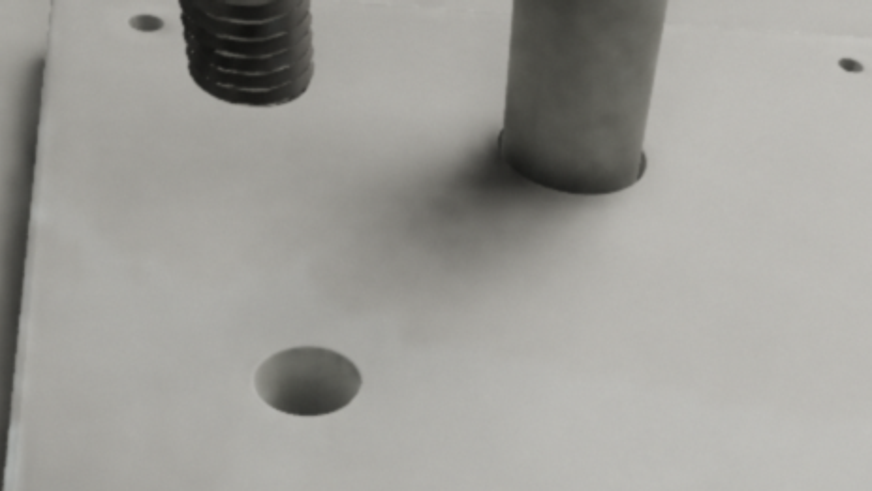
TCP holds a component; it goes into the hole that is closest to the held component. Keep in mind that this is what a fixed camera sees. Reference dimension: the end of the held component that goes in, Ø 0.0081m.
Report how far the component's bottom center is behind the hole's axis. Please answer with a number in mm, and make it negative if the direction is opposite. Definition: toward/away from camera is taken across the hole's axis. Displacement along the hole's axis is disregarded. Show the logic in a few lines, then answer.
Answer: Bottom at (252, 74), hole at (307, 379)
Gap along the axis ≈ 29.8 mm
Pushed straight in, it lands at (281, 387)
Its miss has a component of 6.7 px toward the viewer
Scale that way ≈ 7.69 px/mm
Offset = 6.7 / 7.69 = 0.9 mm
Answer: -0.9

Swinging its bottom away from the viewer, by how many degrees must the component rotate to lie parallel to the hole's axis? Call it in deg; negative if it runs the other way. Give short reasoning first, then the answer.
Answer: If it were straight, the component would be seen about 60° from end-on
It's seen about 53° from end-on
Its upper end leans 60 - 53 = 7° toward the viewer, so its bottom points away from the viewer
Answer: -7
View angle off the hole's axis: 47 degrees
